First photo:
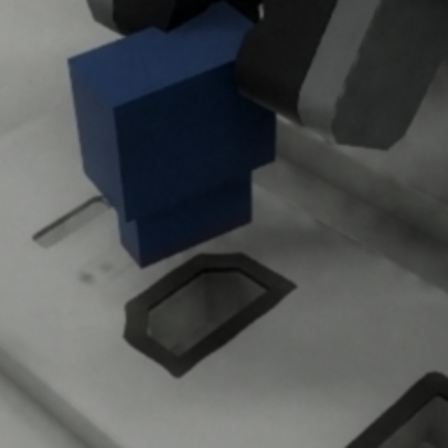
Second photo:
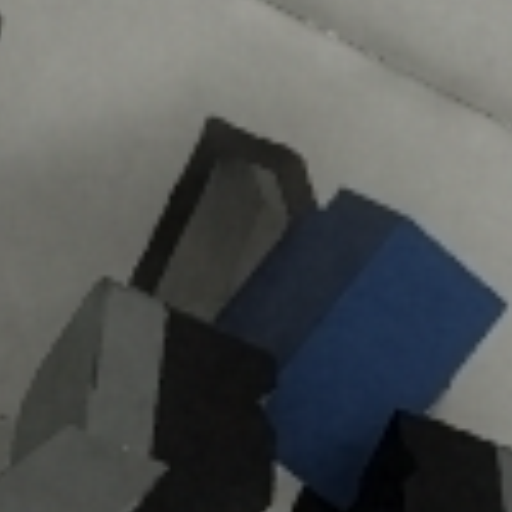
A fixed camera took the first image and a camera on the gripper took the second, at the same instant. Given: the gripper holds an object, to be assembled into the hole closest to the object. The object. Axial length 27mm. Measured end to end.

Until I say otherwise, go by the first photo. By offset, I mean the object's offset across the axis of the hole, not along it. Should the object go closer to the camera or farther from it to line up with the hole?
Closer
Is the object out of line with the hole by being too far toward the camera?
No
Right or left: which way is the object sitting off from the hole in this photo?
left
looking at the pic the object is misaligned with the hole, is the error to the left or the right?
to the left
